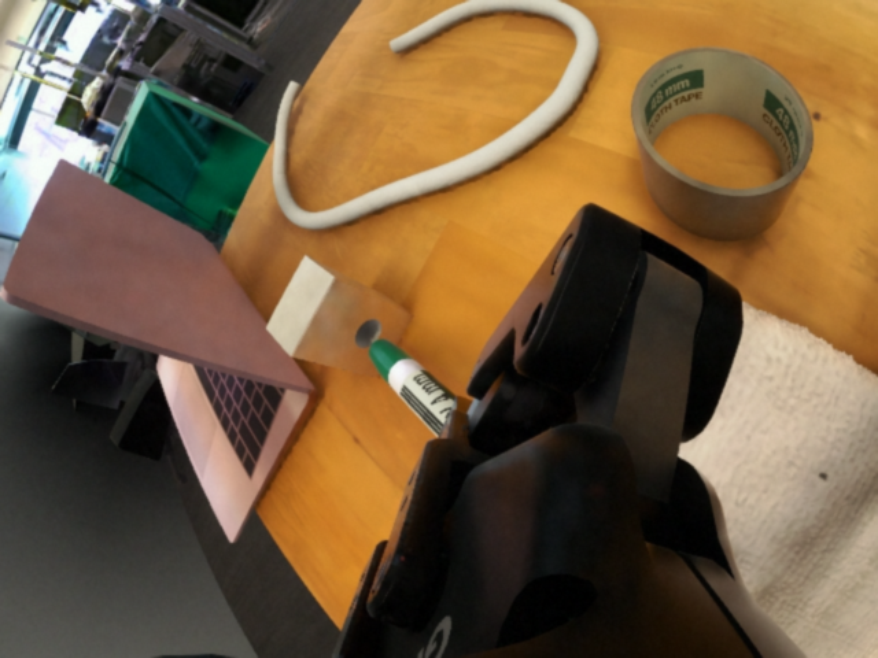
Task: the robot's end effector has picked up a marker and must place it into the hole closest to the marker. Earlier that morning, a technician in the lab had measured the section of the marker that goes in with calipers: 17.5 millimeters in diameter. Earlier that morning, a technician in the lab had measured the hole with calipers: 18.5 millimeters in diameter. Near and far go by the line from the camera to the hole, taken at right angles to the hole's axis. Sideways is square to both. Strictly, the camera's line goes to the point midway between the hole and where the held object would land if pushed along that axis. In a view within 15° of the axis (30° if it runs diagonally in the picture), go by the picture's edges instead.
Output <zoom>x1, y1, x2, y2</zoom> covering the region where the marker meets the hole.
<zoom>320, 290, 480, 450</zoom>
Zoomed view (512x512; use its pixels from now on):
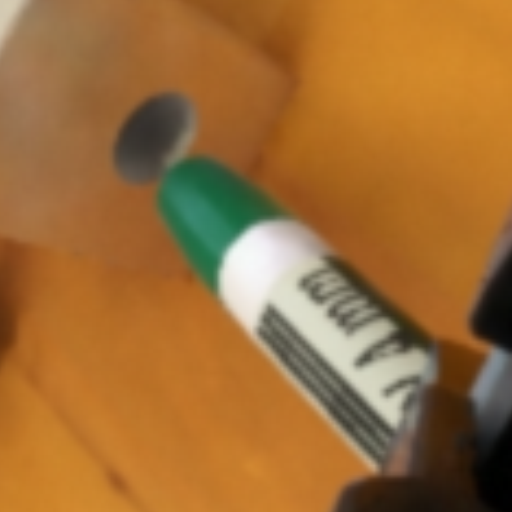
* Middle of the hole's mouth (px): (156, 139)
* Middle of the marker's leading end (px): (191, 190)
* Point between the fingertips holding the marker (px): (469, 473)
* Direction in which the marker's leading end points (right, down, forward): [-0.47, -0.33, 0.82]
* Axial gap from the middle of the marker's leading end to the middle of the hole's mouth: 12 mm
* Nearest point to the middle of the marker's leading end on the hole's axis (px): (197, 172)
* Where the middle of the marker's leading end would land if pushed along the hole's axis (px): (149, 155)
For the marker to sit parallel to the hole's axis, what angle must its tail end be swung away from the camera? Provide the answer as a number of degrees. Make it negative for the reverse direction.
21
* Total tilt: 22 degrees
